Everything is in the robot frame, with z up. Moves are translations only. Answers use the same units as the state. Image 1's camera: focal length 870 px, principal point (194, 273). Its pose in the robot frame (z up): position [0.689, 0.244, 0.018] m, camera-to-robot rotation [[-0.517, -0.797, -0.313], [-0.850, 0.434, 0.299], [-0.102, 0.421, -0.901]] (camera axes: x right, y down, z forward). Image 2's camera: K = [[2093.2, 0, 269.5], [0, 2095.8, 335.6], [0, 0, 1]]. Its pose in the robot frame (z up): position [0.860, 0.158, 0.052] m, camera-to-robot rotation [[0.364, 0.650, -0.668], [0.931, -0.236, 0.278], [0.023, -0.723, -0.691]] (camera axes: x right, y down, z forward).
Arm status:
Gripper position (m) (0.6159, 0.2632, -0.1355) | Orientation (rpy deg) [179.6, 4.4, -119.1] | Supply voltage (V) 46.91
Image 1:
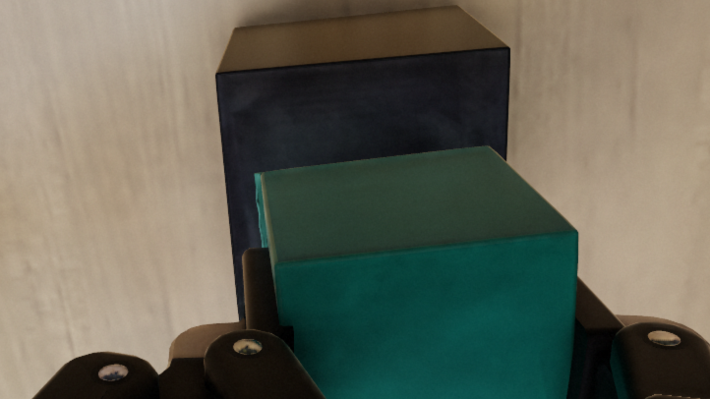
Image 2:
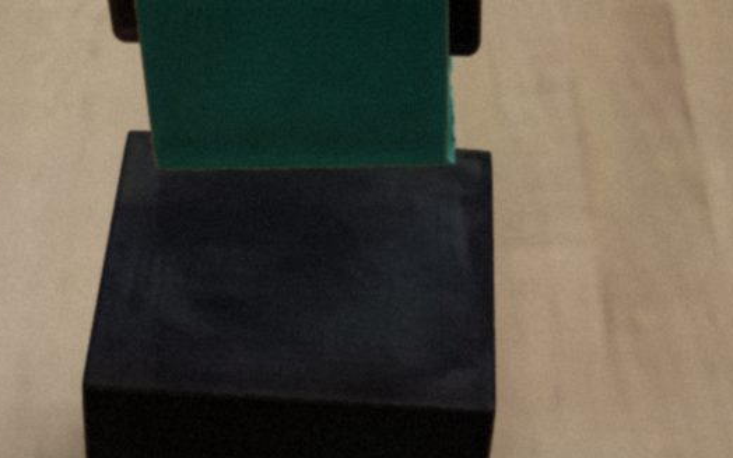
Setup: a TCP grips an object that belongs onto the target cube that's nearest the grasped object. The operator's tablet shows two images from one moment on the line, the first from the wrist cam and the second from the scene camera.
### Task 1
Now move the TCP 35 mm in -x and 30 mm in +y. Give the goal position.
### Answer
(0.5809, 0.2932, -0.1355)
